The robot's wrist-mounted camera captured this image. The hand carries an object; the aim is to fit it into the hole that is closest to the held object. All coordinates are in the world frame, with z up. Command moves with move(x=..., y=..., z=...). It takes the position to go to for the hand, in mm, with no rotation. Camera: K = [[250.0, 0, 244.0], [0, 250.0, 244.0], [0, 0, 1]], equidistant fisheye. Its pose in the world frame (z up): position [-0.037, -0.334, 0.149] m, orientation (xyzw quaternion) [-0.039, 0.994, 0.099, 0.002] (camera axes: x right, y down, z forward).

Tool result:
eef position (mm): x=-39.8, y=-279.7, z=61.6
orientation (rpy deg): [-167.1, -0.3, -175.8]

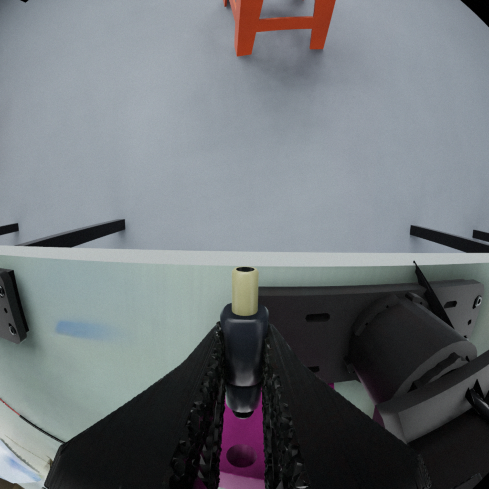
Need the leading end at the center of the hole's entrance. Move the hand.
move(x=-41.8, y=-244.8, z=64.6)
